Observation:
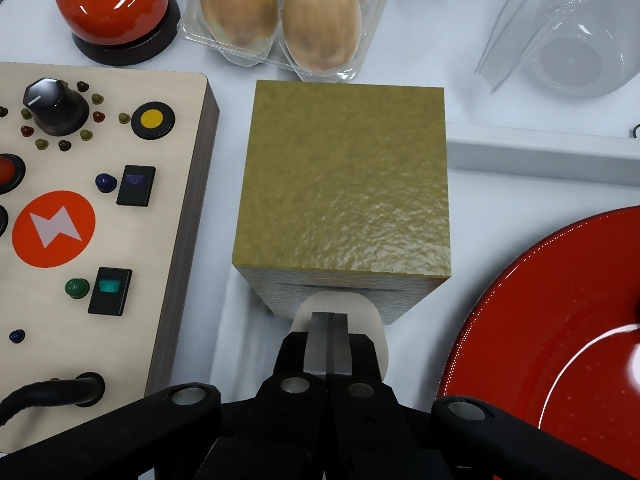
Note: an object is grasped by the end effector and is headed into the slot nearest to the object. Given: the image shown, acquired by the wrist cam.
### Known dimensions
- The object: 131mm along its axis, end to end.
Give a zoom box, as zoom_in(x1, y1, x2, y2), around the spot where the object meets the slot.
zoom_in(240, 210, 420, 390)
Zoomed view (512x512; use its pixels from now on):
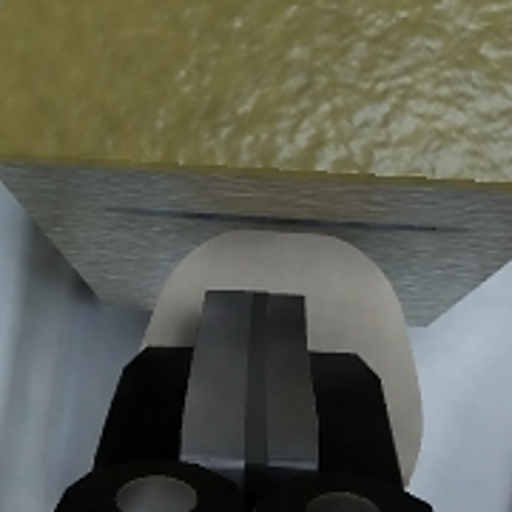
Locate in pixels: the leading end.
x=284, y=233
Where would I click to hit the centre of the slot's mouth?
x=285, y=221
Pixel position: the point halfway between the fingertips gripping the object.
x=255, y=372
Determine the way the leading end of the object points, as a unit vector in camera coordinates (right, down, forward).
[0.07, -0.94, 0.32]
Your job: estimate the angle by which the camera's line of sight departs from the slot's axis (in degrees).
78°
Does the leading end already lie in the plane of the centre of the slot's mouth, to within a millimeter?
yes
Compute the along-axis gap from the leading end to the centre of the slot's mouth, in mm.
0.1 mm
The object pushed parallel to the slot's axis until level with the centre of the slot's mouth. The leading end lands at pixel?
x=284, y=232
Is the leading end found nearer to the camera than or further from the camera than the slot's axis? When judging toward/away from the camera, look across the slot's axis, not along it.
further
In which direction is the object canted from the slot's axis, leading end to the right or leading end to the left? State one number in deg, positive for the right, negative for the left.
1
